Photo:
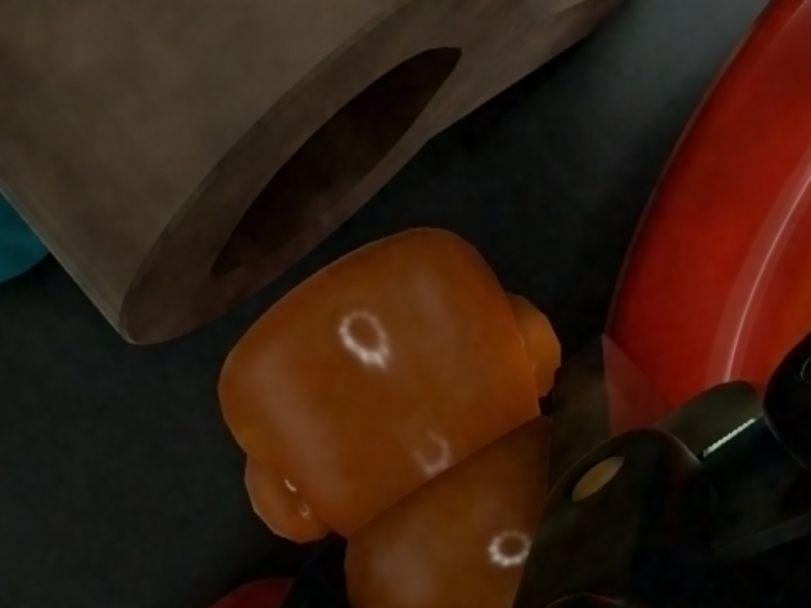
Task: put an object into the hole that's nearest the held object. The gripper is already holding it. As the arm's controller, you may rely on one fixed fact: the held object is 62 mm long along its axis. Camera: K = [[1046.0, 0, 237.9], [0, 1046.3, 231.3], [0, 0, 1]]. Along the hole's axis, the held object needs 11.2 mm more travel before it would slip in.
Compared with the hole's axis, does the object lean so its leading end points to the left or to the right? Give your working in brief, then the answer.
Leading end at [322, 298]
30 mm back along its center line: [467, 515]
If it were straight, that would be at [496, 491]
The difference has a component of 36.0 px to the left
At about 8.83 px/mm, that's 36.0 / 8.83 = 4.1 mm
Its back end leans asin(4.1 / 30) = 8° that way, so its leading end points to the right
Answer: Right
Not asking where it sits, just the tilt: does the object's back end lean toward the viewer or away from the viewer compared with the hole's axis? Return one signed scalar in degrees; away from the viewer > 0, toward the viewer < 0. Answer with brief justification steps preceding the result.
If it were straight, the object would be seen about 82° from end-on
It's seen about 74° from end-on
Its back end leans 82 - 74 = 8° toward the viewer, so its leading end points away from the viewer
Answer: -8
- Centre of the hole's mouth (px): [336, 164]
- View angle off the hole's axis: 77°
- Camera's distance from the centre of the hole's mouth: 13.1 cm
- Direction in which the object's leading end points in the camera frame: [-0.51, -0.78, 0.36]
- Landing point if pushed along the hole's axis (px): [261, 232]
